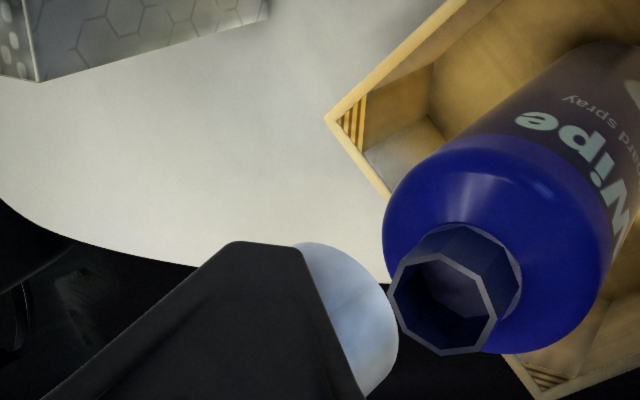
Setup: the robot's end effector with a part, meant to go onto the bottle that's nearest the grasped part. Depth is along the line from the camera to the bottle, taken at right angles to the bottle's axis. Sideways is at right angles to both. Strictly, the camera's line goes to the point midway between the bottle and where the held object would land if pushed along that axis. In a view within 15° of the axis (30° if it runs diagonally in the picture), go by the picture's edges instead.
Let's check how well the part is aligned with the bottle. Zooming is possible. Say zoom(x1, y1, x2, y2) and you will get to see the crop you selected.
zoom(250, 60, 590, 400)
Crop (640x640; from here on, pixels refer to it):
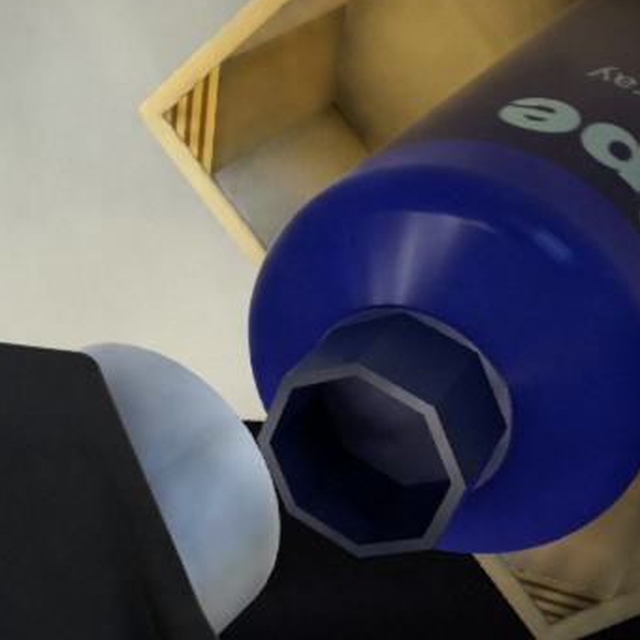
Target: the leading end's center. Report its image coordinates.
(147, 482)
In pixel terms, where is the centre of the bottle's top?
(357, 462)
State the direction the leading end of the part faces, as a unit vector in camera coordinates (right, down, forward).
[0.57, -0.31, 0.76]
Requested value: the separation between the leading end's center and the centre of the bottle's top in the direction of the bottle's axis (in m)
0.0241
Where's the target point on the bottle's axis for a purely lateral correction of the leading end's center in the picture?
(254, 583)
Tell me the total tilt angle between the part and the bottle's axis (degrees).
3
